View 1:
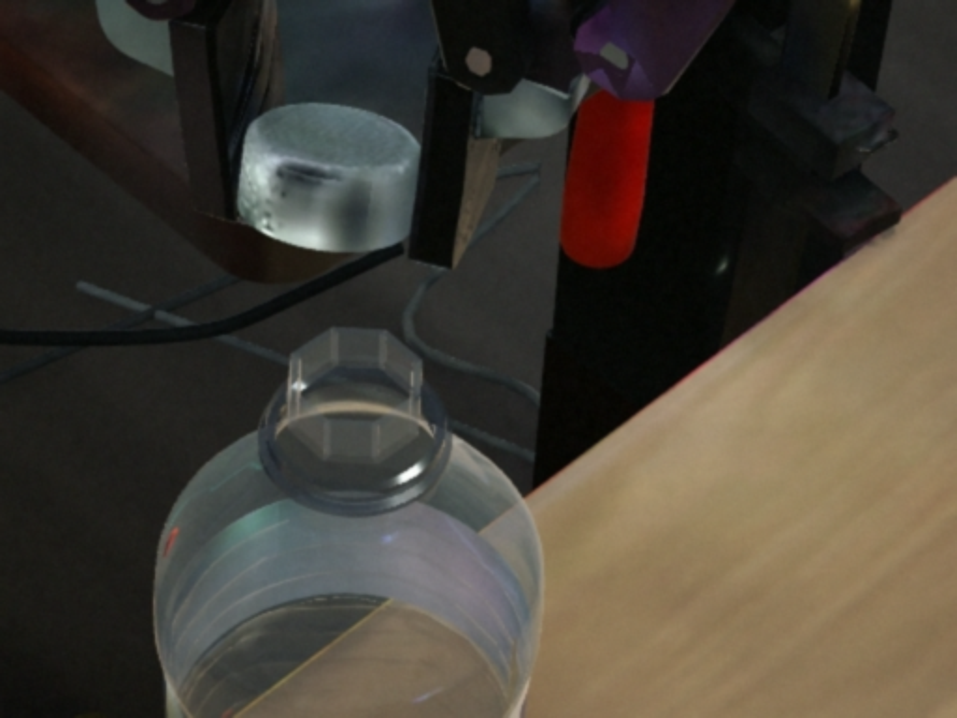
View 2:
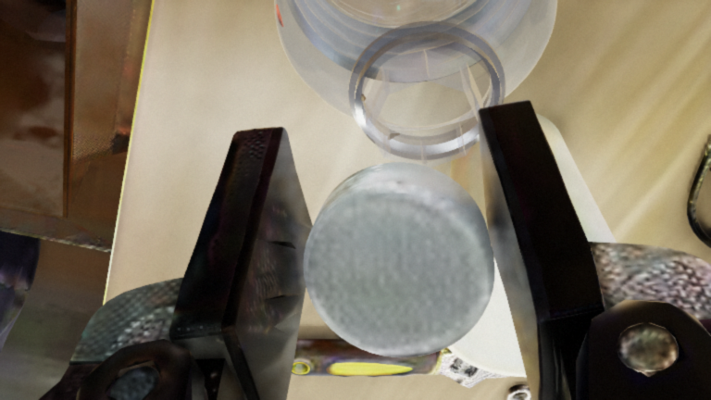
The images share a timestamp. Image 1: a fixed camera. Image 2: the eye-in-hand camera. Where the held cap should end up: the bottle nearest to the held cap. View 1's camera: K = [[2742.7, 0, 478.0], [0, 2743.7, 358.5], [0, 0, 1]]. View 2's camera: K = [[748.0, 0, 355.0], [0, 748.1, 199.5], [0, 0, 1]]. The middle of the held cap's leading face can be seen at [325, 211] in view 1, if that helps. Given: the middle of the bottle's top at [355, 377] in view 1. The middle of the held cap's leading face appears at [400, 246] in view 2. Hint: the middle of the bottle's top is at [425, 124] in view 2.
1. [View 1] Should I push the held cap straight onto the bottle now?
No. Tilt the held cap's rear end 6.8° to the left and 20.6° nearer to the camera, pivoting on its leading end. Shift the held cap 4.4 mm to the right and 4.0 mm nearer to the camera. Then push it straight on.
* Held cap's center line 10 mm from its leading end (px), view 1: [334, 147]
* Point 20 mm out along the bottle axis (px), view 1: [356, 286]
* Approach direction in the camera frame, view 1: [-0.04, 0.66, 0.75]
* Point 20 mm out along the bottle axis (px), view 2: [434, 200]
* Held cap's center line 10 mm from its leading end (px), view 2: [399, 278]
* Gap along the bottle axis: 31.5 mm
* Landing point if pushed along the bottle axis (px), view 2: [393, 117]
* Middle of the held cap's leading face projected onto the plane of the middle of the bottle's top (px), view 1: [326, 357]

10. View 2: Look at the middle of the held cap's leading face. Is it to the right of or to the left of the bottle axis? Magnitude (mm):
Left, 5.6 mm

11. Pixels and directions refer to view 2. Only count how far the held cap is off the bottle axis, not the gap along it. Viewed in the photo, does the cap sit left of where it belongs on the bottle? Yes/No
Yes
